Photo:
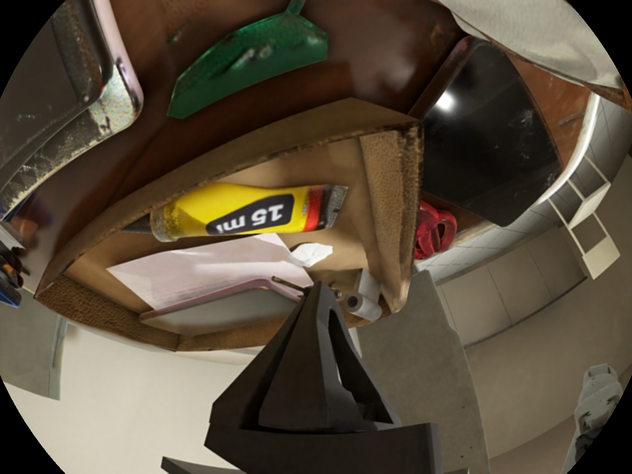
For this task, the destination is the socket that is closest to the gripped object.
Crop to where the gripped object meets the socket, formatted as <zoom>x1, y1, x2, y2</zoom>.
<zoom>280, 250, 380, 350</zoom>
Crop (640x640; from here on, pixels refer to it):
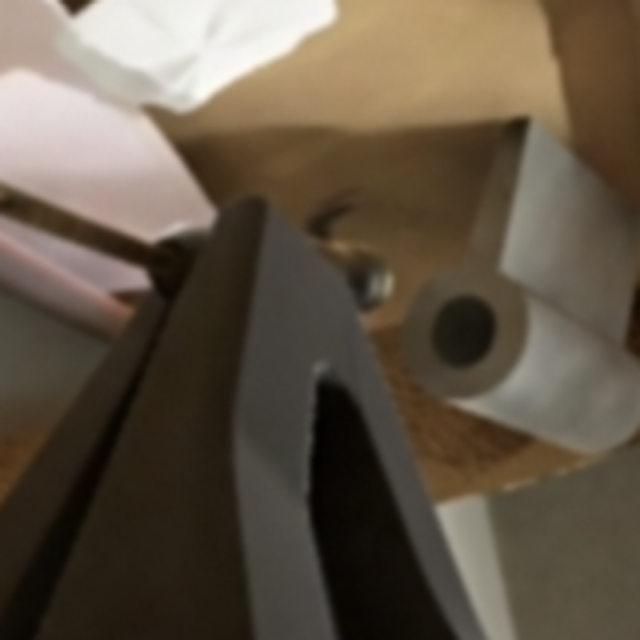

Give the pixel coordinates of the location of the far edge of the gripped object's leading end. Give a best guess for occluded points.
(333, 266)

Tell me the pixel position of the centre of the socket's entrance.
(463, 331)

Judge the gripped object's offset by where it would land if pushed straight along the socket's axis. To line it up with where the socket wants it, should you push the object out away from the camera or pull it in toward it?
Pull in

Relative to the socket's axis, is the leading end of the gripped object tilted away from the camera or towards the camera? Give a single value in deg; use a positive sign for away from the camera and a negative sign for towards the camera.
8

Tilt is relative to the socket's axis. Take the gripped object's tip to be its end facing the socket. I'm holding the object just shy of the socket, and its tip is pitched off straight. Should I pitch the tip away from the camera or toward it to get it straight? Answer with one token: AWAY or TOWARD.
TOWARD

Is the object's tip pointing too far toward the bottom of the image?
No

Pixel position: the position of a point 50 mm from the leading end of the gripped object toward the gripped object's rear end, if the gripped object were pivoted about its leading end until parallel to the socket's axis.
(23, 100)

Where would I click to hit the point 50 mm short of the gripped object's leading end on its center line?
(44, 227)

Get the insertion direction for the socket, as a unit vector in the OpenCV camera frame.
[0.53, 0.43, 0.73]

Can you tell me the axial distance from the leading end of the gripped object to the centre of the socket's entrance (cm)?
1.92 cm

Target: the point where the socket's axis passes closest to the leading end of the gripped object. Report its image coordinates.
(380, 289)

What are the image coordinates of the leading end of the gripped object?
(362, 280)

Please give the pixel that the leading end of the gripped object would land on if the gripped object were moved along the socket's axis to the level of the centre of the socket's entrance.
(446, 323)
